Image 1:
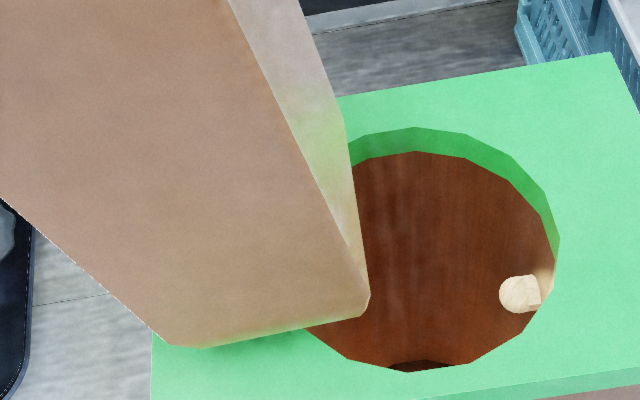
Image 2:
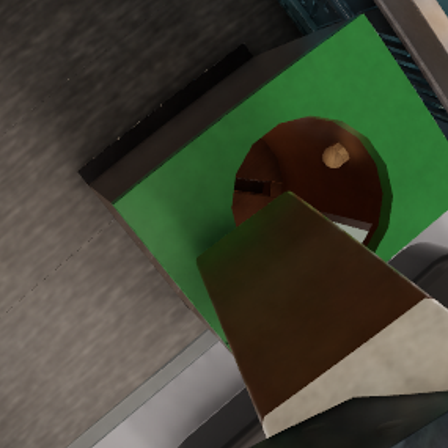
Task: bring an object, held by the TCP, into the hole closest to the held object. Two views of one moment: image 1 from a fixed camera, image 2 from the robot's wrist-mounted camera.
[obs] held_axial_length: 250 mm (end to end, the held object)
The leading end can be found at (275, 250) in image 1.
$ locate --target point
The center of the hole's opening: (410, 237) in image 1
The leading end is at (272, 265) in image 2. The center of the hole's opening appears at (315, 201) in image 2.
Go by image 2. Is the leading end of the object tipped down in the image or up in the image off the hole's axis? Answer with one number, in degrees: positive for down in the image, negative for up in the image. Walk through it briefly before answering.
Leading end at (272, 265)
50 mm back along its center line: (303, 306)
If it were straight, that would be at (317, 289)
The difference has a component of 20.4 px down in the image
At about 3.2 px/mm, that's 20.4 / 3.2 = 6.4 mm
Its tail end leans asin(6.4 / 50) = 7° that way, so its leading end points up in the image
Answer: -7
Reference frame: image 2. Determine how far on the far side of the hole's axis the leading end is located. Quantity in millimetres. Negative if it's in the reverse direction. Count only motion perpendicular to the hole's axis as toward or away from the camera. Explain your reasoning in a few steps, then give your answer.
Image 2: leading end at (272, 265), hole at (315, 201)
Image 1: leading end at (275, 250), hole at (410, 237)
Let g be the gap along the axis, d the offset away from image 2's camera, and s the offset downward in image 2
s ≈ 28.5 mm
In image 2 it looks -10.8 mm out along the axis: 0.34 g + 0.93 d - 0.13 s = -10.8
In image 1 it looks -1.2 mm out along the axis: 0.53 g - 0.65 d - 0.54 s = -1.2
Solving: g = 12.0 mm, d = -12.0 mm
Answer: -12.0
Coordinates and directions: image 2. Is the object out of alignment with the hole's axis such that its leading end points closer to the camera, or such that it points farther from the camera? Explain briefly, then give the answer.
Leading end at (272, 265)
50 mm back along its center line: (303, 306)
If it were straight, that would be at (317, 289)
The difference has a component of 7.7 px closer to the camera
At about 2.97 px/mm, that's 7.7 / 2.97 = 2.6 mm
Its tail end leans asin(2.6 / 50) = 3° that way, so its leading end points farther from the camera
Answer: Farther
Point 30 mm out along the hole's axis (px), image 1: (405, 158)
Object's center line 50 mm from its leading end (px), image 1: (183, 108)
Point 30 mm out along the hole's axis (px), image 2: (343, 207)
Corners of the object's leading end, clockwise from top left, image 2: (200, 253), (280, 193), (340, 278), (263, 335)
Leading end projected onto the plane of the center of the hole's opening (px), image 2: (263, 261)
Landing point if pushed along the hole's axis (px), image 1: (284, 276)
